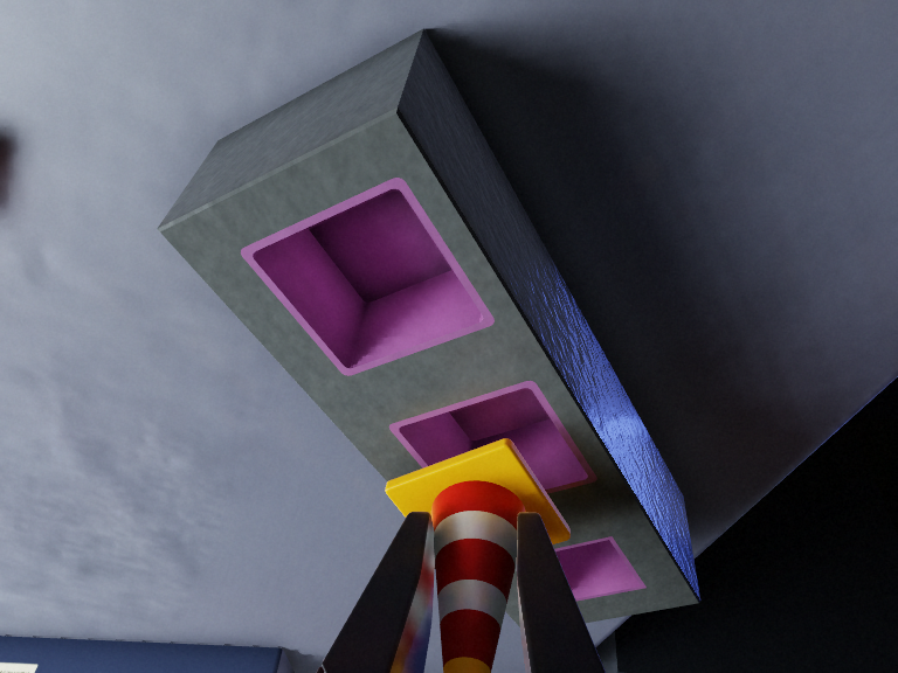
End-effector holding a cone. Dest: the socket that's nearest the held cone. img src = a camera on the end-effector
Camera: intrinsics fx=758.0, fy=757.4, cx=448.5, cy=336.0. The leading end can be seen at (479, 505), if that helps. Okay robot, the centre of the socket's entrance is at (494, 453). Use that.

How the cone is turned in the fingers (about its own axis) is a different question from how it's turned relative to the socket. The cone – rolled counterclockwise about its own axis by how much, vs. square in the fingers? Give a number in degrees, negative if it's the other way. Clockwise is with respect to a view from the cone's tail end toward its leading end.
25
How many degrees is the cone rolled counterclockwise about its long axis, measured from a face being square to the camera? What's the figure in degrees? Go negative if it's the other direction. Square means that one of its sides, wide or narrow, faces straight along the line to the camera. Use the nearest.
32
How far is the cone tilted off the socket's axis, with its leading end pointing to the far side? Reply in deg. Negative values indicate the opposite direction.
8
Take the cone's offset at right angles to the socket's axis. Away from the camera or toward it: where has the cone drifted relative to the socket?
Away from it
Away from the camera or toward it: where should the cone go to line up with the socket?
Toward it
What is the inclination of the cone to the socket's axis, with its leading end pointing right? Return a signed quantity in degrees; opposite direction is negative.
0
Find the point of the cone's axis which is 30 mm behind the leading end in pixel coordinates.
(469, 635)
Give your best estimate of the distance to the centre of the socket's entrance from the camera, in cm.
15.6 cm
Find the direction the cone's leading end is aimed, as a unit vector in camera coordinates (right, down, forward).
[0.09, -0.55, 0.83]
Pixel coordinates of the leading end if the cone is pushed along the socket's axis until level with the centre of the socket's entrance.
(481, 475)
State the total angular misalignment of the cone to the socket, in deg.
8°
